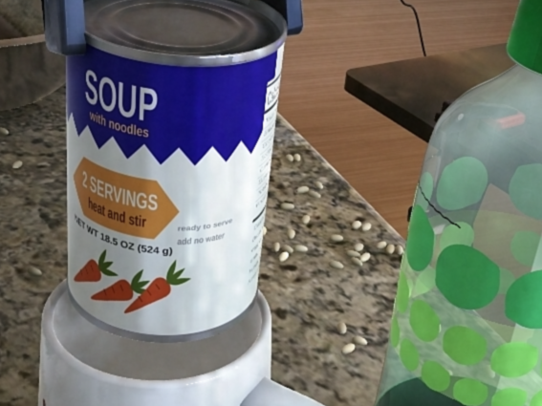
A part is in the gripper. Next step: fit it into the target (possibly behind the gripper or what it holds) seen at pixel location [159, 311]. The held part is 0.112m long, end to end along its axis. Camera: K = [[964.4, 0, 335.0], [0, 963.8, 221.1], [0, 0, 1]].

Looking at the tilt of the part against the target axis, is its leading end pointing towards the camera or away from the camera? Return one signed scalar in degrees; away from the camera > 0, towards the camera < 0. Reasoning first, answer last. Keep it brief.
If it were straight, the part would be seen about 55° from end-on
It's seen about 55° from end-on
Its top leans 55 - 55 = 0°
Final answer: 0

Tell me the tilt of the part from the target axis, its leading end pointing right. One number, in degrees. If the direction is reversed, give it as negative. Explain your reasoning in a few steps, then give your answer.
Leading end at (164, 284)
50 mm back along its center line: (169, 174)
If it were straight, that would be at (167, 174)
The difference has a component of 2.3 px right
At about 2.72 px/mm, that's 2.3 / 2.72 = 0.8 mm
Its top leans asin(0.8 / 50) = 1° that way, so its leading end points left
Final answer: -1

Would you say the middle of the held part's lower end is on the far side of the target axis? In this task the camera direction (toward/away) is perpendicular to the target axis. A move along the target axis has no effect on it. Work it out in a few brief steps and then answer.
Leading end at (164, 284), target at (159, 311)
Gap along the axis ≈ 6.3 mm
Pushed straight in, it lands at (163, 297)
Its miss has a component of 13.9 px away from the camera
Scale that way ≈ 1.48 px/mm
Offset = 13.9 / 1.48 = 9.4 mm
Final answer: Yes

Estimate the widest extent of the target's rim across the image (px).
212 px

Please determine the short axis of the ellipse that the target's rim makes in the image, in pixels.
124 px

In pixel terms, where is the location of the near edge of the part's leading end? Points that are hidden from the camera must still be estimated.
(162, 343)

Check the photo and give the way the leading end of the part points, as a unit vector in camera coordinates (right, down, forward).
[-0.13, 0.85, 0.51]
